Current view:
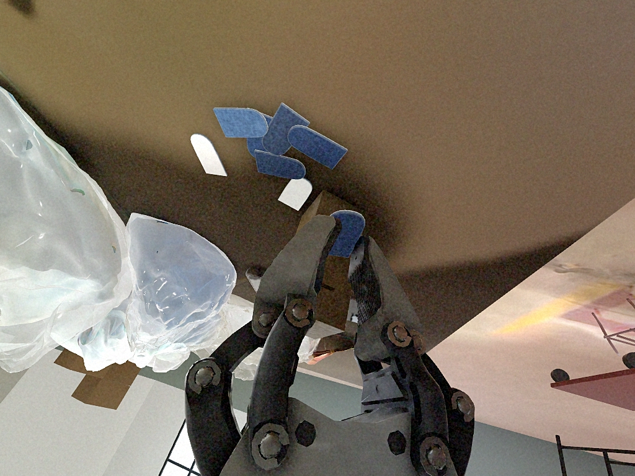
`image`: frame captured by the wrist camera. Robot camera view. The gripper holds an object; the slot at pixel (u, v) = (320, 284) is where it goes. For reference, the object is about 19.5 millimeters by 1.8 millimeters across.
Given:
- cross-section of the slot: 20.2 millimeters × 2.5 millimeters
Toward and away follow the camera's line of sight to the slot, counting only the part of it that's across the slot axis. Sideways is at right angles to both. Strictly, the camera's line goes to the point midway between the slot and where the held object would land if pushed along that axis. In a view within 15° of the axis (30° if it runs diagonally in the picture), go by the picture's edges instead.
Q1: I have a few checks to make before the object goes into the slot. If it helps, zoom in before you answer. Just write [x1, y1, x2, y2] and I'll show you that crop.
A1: [250, 200, 410, 360]
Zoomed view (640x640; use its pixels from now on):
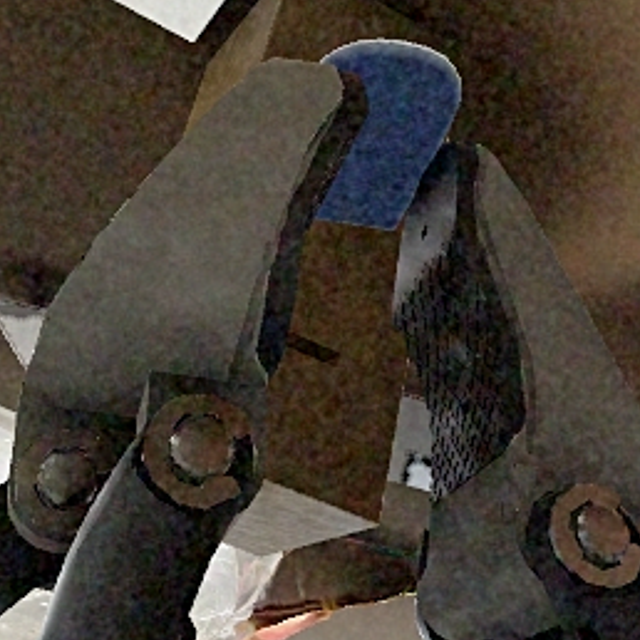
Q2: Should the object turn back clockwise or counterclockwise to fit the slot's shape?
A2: clockwise
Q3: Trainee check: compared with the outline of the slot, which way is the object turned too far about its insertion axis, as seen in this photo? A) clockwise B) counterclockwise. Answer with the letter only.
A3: B
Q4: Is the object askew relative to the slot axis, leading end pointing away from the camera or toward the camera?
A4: Away
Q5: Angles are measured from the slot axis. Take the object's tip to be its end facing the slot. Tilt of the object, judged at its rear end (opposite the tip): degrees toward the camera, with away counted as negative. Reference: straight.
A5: 7.1°
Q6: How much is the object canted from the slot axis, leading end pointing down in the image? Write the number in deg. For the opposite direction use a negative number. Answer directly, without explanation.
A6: 14.1
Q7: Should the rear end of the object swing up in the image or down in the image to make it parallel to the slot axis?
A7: Down
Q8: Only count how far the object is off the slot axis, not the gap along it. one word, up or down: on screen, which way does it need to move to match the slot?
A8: down
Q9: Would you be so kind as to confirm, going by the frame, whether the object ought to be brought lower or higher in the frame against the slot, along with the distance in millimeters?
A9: Lower, 11 mm
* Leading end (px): [326, 215]
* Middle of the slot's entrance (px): [282, 336]
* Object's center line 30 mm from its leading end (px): [387, 84]
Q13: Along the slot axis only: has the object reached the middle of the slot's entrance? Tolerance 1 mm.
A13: No
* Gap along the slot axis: 26 mm
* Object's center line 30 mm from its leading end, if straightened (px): [450, 120]
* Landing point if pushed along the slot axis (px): [247, 276]
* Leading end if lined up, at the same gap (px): [366, 283]
